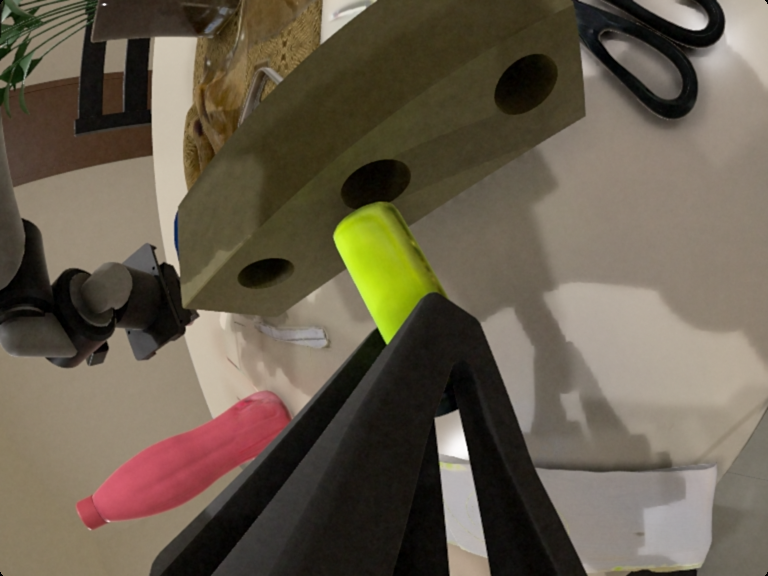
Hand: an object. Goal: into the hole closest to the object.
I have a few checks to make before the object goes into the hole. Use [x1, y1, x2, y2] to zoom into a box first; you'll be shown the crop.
[210, 120, 630, 540]
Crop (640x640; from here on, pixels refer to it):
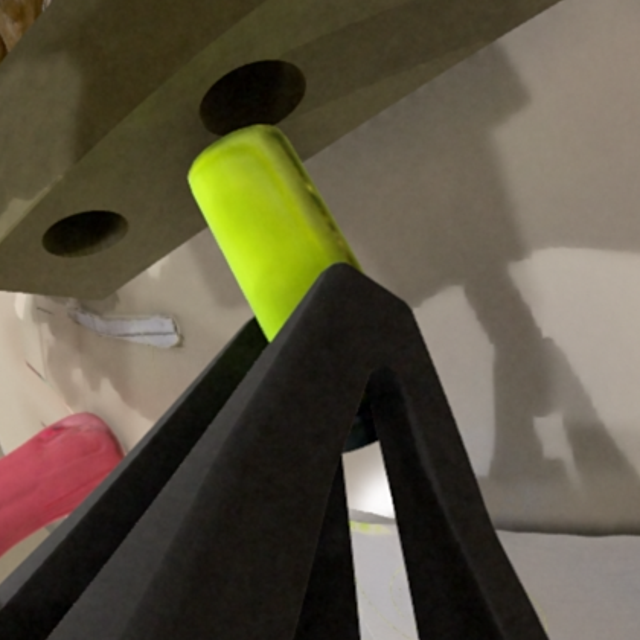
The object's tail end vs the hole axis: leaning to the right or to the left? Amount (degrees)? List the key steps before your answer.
Leading end at (233, 153)
30 mm back along its center line: (324, 319)
If it were straight, that would be at (302, 325)
The difference has a component of 21.2 px to the right
At about 6.94 px/mm, that's 21.2 / 6.94 = 3.1 mm
Its tail end leans asin(3.1 / 30) = 6° that way, so its leading end points to the left
Final answer: 6° right
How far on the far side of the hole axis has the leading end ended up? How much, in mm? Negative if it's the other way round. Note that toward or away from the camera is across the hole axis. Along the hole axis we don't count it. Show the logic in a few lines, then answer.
Leading end at (233, 153), hole at (253, 101)
Gap along the axis ≈ 6.6 mm
Pushed straight in, it lands at (221, 123)
Its miss has a component of 7.8 px further from the camera
Scale that way ≈ 3.56 px/mm
Offset = 7.8 / 3.56 = 2.2 mm
Final answer: +2.2
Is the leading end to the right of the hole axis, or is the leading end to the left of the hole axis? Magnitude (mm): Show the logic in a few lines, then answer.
Leading end at (233, 153), hole at (253, 101)
Gap along the axis ≈ 6.6 mm
Pushed straight in, it lands at (221, 123)
Its miss has a component of 38.6 px to the left
Scale that way ≈ 6.04 px/mm
Offset = 38.6 / 6.04 = 6.4 mm
Final answer: 6.4 mm left
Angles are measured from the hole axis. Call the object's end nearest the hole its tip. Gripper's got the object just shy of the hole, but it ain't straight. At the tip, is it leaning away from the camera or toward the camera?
Toward
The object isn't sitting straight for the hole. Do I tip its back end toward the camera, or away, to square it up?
Toward
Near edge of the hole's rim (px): (240, 66)
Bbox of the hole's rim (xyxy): [198, 59, 306, 137]
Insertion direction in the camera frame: [-0.34, -0.87, 0.35]
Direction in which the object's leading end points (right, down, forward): [-0.46, -0.87, 0.19]
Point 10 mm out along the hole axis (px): (275, 148)
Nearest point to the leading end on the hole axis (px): (267, 131)
